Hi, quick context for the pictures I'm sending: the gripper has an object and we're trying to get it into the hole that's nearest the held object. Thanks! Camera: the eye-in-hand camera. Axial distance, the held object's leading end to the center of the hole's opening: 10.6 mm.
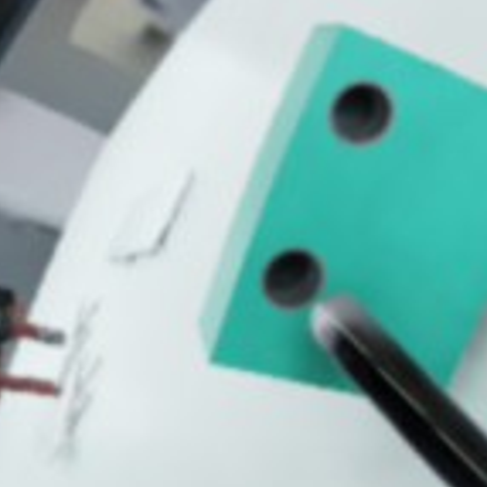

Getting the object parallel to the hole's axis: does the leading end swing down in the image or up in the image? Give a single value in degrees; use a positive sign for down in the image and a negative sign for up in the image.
+20
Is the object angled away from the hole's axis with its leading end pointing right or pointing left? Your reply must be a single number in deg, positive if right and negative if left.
-13
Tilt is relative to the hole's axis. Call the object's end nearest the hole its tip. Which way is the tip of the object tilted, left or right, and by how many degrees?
Left, 13 degrees
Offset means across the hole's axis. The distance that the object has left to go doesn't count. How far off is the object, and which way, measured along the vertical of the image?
4.9 mm toward the bottom
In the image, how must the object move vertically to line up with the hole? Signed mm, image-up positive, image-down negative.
+4.9 mm
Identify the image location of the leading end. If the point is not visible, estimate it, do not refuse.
[329, 312]
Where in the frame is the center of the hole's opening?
[292, 279]
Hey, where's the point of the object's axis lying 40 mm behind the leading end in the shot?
[449, 442]
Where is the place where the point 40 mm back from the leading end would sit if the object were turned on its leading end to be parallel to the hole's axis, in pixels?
[393, 398]
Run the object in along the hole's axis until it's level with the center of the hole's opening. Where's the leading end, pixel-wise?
[316, 295]
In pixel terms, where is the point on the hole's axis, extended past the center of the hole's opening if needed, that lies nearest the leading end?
[303, 294]
